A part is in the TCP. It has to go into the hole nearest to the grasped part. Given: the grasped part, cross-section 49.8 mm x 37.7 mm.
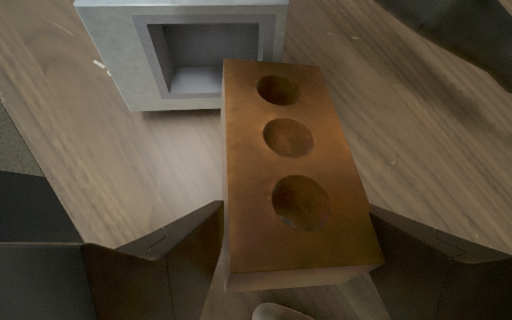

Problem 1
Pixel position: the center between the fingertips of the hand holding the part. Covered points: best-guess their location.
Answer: (282, 212)
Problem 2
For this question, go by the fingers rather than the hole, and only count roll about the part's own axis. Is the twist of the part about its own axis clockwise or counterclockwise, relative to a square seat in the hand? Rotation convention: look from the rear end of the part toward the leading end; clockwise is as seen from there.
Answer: Clockwise
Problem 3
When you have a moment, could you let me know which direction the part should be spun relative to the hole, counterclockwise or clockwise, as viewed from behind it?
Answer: Counterclockwise
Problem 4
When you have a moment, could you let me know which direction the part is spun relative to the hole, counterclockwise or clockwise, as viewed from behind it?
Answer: Clockwise
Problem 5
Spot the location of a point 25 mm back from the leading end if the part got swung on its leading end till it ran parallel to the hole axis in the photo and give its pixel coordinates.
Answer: (271, 124)
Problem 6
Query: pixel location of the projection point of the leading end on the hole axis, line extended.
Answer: (211, 65)
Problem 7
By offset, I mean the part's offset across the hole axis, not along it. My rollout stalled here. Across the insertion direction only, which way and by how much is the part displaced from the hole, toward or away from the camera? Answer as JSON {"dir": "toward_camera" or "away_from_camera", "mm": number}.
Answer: {"dir": "away_from_camera", "mm": 18.2}
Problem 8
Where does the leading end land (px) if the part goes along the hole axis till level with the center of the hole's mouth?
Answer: (265, 87)
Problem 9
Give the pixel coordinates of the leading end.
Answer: (266, 90)
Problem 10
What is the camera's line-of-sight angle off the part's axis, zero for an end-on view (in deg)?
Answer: 42
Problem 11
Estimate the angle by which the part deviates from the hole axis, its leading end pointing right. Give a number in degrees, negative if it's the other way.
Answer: -1
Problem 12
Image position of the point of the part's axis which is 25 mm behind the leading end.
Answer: (271, 123)
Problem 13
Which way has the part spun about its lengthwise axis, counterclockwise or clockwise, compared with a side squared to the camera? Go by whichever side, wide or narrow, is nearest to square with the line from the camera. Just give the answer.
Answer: Clockwise
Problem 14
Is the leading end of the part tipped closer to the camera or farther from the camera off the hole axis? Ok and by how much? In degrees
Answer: 1° farther
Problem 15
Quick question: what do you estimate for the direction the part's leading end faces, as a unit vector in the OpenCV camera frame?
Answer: [-0.09, -0.83, 0.56]
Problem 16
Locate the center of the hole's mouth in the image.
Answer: (211, 62)
